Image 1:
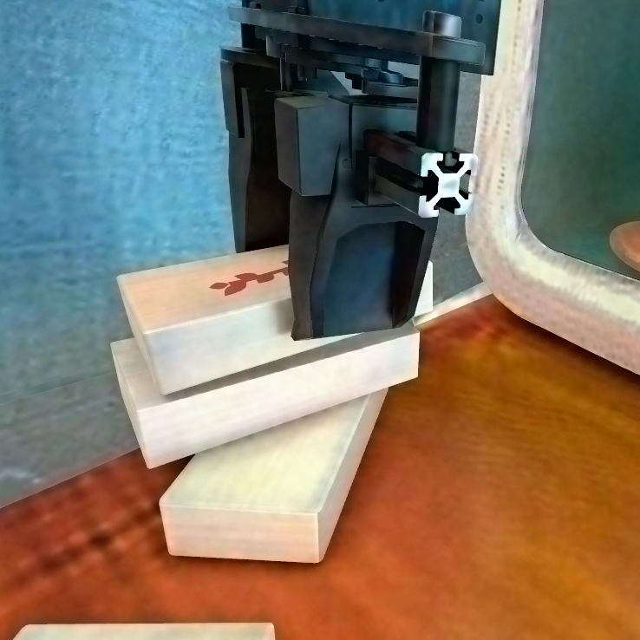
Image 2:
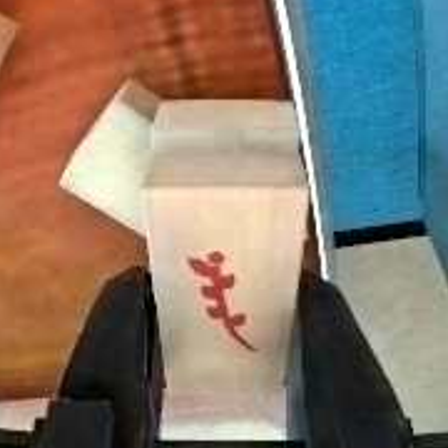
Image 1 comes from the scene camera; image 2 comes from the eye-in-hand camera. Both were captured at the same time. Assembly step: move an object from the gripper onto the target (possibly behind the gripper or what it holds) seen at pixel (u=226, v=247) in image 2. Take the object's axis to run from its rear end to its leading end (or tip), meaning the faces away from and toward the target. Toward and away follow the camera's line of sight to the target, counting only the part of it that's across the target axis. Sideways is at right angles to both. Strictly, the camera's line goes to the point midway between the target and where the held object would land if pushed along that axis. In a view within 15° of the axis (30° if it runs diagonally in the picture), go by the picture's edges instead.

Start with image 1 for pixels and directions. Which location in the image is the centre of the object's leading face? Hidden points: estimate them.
(295, 320)
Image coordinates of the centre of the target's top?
(278, 335)
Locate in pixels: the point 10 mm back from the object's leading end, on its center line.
(290, 284)
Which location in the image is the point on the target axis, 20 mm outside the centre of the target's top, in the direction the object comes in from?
(274, 260)
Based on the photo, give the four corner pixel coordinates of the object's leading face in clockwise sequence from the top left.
(131, 332), (381, 272), (434, 311), (160, 397)
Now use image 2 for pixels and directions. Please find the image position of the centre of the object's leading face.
(225, 269)
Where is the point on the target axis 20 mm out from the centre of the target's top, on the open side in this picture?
(224, 313)
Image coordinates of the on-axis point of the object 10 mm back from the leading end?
(225, 298)
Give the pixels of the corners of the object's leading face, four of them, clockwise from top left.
(151, 151), (300, 152), (278, 354), (171, 353)
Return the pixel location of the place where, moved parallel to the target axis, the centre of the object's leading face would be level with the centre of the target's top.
(225, 260)
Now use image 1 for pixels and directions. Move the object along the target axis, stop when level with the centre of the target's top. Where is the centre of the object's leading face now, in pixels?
(295, 332)
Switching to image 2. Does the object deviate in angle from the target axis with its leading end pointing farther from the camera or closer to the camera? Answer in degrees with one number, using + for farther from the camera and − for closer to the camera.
4
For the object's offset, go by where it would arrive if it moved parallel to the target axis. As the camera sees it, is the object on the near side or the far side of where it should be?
the far side
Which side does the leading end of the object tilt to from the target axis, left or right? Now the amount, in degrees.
Left, 1°
